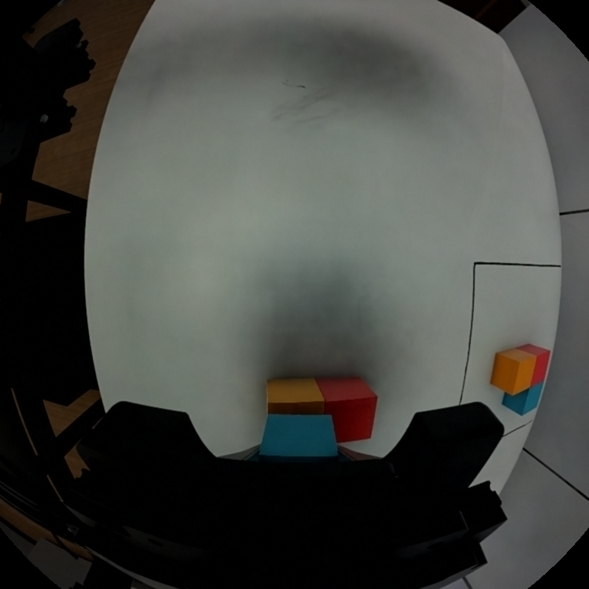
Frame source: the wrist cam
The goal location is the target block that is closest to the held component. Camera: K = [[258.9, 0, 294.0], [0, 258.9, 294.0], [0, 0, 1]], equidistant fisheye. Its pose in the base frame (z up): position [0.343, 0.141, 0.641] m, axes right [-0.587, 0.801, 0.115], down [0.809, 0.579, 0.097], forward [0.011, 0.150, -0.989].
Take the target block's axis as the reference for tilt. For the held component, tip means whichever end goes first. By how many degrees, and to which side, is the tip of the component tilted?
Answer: 8° to the right

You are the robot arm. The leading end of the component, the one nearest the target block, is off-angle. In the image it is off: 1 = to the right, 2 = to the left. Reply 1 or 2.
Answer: 1

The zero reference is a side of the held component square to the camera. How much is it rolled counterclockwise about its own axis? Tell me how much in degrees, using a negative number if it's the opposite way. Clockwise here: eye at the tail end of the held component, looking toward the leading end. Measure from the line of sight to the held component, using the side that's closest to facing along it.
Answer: 0

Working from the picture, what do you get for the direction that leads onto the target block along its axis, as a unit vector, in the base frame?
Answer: [0.00, 0.00, -1.00]

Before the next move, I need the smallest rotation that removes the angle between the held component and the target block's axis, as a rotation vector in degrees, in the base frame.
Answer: [-6, -6, 0]

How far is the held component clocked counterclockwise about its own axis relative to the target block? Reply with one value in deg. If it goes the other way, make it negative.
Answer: +1

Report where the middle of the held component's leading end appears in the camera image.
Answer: (299, 438)

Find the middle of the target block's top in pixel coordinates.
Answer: (295, 425)

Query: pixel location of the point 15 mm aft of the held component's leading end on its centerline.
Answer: (298, 453)

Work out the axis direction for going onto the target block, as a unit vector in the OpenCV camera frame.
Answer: [-0.11, -0.10, 0.99]

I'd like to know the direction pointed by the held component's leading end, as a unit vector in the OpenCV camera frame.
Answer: [0.03, -0.12, 0.99]

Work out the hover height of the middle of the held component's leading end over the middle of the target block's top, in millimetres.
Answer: 17

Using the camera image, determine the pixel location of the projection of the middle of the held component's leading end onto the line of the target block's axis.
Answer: (299, 439)

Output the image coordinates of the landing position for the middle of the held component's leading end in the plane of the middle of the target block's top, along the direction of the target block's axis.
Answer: (296, 425)
